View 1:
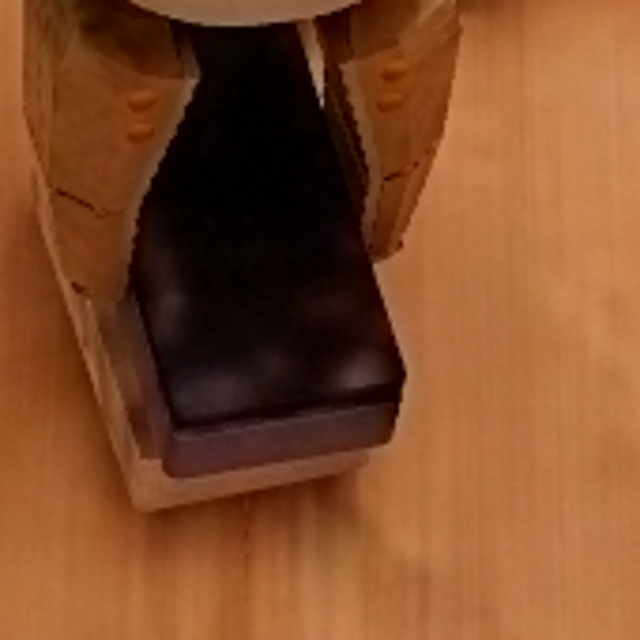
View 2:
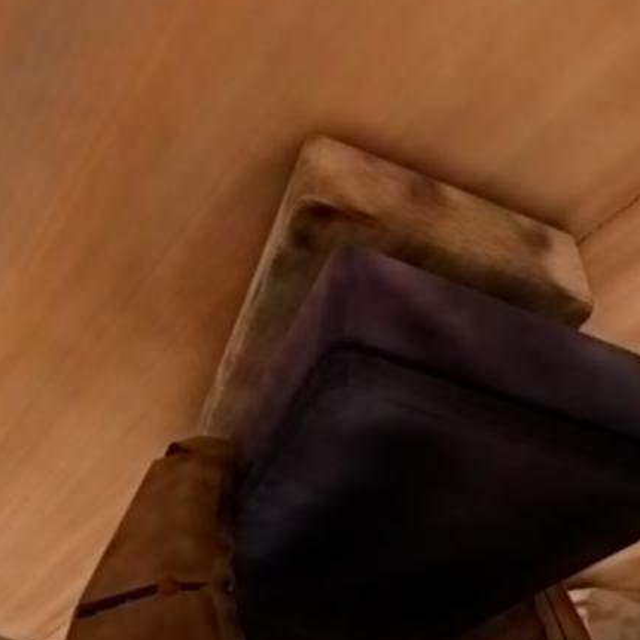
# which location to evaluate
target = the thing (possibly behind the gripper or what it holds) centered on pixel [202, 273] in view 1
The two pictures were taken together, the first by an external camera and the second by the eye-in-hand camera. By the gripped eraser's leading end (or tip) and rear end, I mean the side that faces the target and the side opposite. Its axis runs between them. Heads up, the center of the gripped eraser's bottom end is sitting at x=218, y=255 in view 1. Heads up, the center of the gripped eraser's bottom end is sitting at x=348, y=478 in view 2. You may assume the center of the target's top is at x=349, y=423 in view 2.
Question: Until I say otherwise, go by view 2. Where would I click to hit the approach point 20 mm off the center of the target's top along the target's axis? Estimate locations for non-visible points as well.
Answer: x=344, y=493
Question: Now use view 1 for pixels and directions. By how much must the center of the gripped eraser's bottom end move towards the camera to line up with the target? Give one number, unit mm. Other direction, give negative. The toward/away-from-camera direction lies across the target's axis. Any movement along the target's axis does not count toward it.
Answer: -3.1
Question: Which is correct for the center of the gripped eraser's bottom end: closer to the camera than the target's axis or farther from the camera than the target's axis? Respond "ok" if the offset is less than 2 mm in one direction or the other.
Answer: closer
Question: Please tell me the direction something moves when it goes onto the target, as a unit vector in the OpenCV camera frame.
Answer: [-0.07, 0.57, 0.82]
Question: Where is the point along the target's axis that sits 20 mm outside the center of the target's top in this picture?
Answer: x=207, y=226
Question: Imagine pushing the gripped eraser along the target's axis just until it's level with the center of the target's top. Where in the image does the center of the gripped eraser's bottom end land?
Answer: x=215, y=284
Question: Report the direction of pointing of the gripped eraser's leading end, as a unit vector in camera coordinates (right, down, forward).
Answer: [-0.10, 0.53, 0.85]
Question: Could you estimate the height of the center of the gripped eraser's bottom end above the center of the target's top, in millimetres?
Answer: 12.6 mm
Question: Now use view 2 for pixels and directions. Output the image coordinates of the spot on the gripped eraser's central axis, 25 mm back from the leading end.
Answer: x=340, y=582
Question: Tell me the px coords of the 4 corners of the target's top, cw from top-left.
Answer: x=297, y=191, x=606, y=308, x=377, y=552, x=175, y=500
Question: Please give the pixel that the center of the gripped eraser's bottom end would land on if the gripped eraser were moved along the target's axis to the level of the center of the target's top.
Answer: x=351, y=435
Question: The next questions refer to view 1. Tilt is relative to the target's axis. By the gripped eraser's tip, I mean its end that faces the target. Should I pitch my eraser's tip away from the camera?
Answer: No.
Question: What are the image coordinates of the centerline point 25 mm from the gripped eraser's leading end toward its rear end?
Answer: x=227, y=199
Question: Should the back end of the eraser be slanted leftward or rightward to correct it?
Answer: It should be slanted leftward.
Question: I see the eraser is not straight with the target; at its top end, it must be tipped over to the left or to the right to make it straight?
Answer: It must be tipped to the left.
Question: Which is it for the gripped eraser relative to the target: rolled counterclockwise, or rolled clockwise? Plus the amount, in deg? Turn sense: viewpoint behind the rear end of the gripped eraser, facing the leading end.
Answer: clockwise, 2 degrees
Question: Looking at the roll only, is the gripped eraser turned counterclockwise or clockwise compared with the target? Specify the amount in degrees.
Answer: clockwise, 2 degrees
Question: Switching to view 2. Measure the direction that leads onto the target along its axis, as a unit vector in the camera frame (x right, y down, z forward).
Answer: [0.07, -0.74, 0.67]
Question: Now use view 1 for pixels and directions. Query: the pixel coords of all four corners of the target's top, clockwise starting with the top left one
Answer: x=30, y=136, x=260, y=93, x=380, y=416, x=140, y=464
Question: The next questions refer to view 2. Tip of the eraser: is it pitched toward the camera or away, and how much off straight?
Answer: Toward, 4°
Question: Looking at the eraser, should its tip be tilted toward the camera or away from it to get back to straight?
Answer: away
